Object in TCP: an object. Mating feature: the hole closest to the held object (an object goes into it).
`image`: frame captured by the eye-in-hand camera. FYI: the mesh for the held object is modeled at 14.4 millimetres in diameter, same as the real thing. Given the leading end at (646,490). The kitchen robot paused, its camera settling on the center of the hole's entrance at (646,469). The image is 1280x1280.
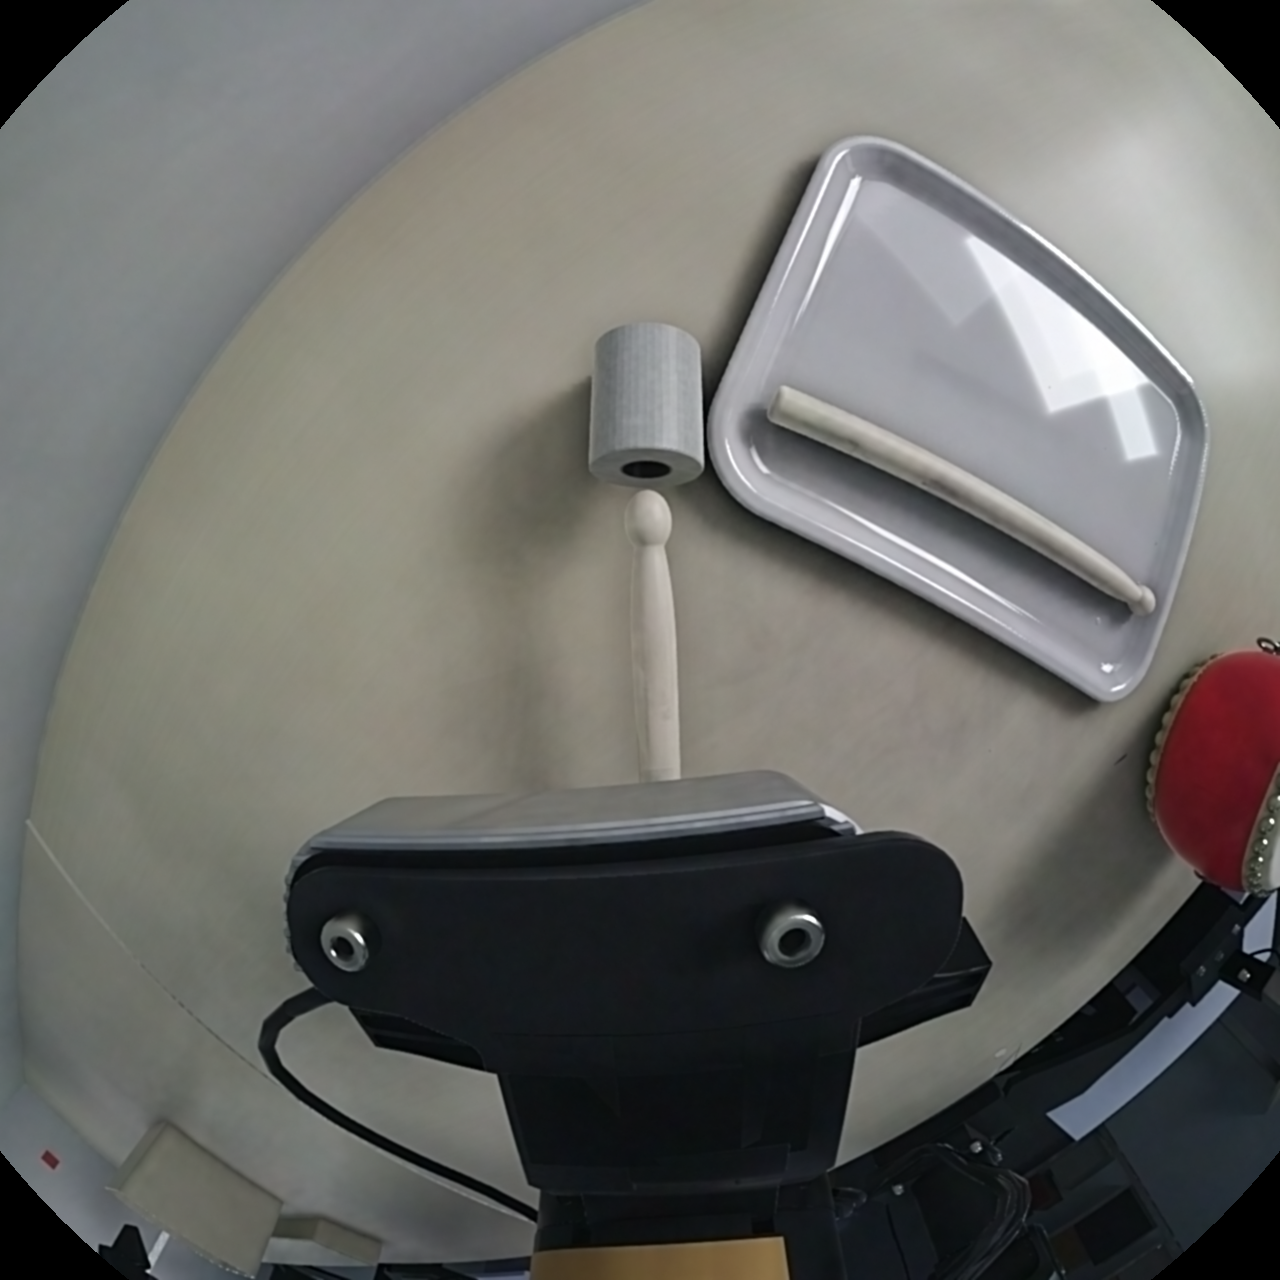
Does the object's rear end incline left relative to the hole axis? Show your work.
Leading end at (646,490)
50 mm back along its center line: (654,648)
If it were straight, that would be at (645,653)
The difference has a component of 9.1 px right
At about 3.26 px/mm, that's 9.1 / 3.26 = 2.8 mm
Its rear end leans asin(2.8 / 50) = 3° that way, so its leading end points left
Final answer: no
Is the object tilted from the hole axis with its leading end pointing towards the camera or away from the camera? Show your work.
If it were straight, the object would be seen about 71° from end-on
It's seen about 87° from end-on
Its rear end leans 87 - 71 = 16° away from the camera, so its leading end points towards the camera
Final answer: towards
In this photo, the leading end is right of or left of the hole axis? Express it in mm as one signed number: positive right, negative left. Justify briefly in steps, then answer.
Leading end at (646,490), hole at (646,469)
Gap along the axis ≈ 7.8 mm
Pushed straight in, it lands at (646,466)
Its miss has a component of 0.2 px right
Scale that way ≈ 3.2 px/mm
Offset = 0.2 / 3.2 = 0.1 mm
Final answer: 0.1
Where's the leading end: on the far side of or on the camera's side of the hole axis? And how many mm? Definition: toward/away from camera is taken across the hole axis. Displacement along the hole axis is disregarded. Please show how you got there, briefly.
Leading end at (646,490), hole at (646,469)
Gap along the axis ≈ 7.8 mm
Pushed straight in, it lands at (646,466)
Its miss has a component of 3.2 px towards the camera
Scale that way ≈ 1.13 px/mm
Offset = 3.2 / 1.13 = 2.8 mm
Final answer: camera's side, 2.8 mm
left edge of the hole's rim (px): (622,469)
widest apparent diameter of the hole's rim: 48 px
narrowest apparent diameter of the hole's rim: 17 px
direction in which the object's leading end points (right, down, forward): [-0.05, -0.97, -0.22]
